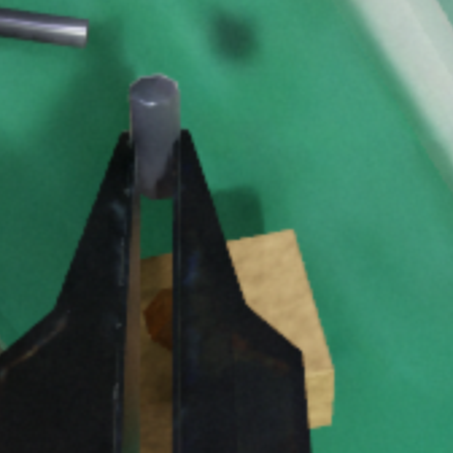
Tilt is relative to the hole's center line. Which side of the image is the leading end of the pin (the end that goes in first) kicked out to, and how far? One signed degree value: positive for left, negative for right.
5°

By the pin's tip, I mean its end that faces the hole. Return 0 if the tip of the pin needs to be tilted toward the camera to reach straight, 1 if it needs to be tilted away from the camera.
1

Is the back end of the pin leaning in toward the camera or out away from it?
away

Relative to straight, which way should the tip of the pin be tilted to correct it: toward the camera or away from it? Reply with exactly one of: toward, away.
away

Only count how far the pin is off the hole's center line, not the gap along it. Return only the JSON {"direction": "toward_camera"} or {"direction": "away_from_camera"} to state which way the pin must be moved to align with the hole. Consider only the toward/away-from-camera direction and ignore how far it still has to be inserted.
{"direction": "toward_camera"}
